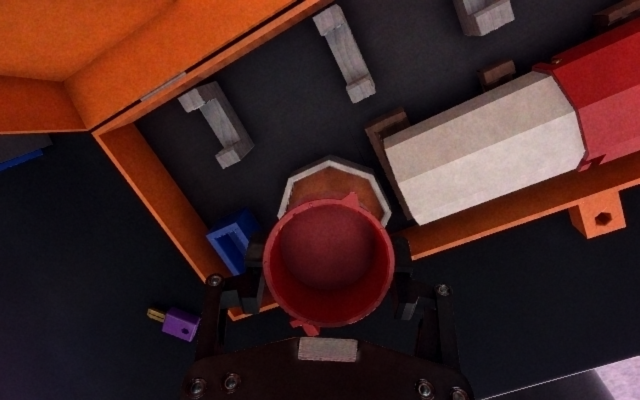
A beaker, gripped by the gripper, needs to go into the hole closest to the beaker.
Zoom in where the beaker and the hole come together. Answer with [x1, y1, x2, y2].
[220, 130, 490, 400]
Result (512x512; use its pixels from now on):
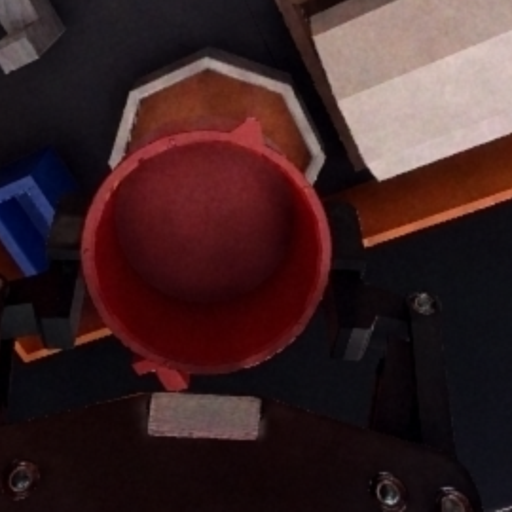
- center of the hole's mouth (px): (214, 161)
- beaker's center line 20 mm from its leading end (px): (205, 230)
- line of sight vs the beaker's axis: 12.6°
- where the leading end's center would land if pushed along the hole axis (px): (214, 160)
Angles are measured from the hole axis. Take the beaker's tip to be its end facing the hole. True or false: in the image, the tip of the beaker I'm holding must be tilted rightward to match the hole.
True
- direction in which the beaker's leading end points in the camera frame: [0.01, -0.10, 0.99]
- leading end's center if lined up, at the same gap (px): (204, 214)
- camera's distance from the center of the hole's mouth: 22.4 cm
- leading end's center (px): (204, 213)
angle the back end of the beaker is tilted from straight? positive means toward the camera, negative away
+20.2°
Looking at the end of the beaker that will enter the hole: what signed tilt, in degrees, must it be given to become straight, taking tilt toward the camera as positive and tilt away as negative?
20.2°
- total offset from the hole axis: 1 mm
